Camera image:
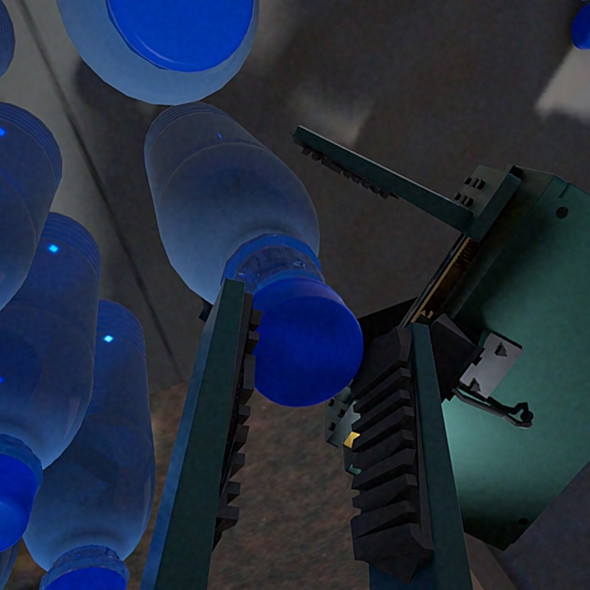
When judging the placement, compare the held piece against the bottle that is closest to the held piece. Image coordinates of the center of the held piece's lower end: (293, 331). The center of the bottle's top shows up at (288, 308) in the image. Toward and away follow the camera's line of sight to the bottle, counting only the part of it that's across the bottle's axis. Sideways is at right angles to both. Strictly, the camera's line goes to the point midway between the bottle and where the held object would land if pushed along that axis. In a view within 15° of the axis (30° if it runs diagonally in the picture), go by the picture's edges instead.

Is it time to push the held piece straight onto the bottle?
No. Tilt the held piece's tail end 8° away from the camera, pivoting on its leading end. Shift the held piece 2.0 mm right and 2.1 mm away from the camera. Then slide it straight on.
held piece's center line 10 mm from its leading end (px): (303, 349)
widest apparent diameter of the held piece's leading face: 116 px
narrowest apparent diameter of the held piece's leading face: 101 px
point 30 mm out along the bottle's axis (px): (326, 372)
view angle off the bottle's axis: 34°
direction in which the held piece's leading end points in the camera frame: [-0.24, -0.35, 0.91]
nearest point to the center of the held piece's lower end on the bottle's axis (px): (303, 333)
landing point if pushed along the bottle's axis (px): (279, 306)
